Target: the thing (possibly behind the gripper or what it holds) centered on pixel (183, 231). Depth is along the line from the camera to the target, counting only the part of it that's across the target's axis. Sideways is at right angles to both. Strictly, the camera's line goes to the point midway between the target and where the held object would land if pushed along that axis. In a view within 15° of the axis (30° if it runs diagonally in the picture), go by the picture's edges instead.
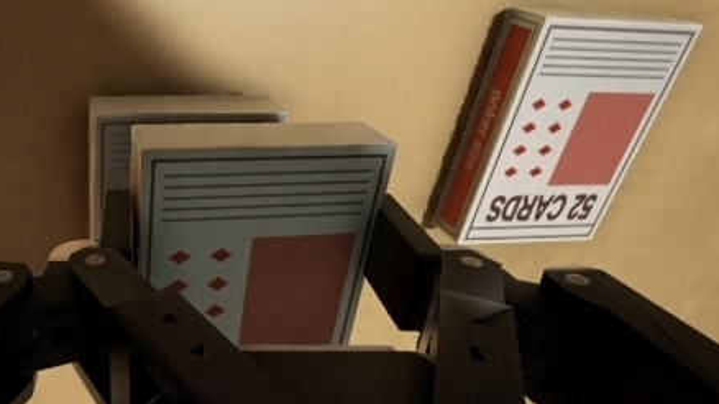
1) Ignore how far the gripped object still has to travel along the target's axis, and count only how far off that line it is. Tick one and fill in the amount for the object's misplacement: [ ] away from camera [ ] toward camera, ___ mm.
Toward camera, 5 mm

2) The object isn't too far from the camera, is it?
No, it isn't.

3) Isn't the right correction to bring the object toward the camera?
No

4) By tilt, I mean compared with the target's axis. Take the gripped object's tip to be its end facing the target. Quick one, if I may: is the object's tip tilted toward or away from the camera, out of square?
Away

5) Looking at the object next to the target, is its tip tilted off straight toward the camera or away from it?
Its tip is tilted off away from the camera.

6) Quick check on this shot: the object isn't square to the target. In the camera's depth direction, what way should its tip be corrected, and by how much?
Toward the camera, 3°

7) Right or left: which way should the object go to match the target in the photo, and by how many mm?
Left, 11 mm

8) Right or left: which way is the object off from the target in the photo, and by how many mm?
Right, 11 mm

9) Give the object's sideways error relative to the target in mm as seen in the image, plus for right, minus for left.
+11 mm
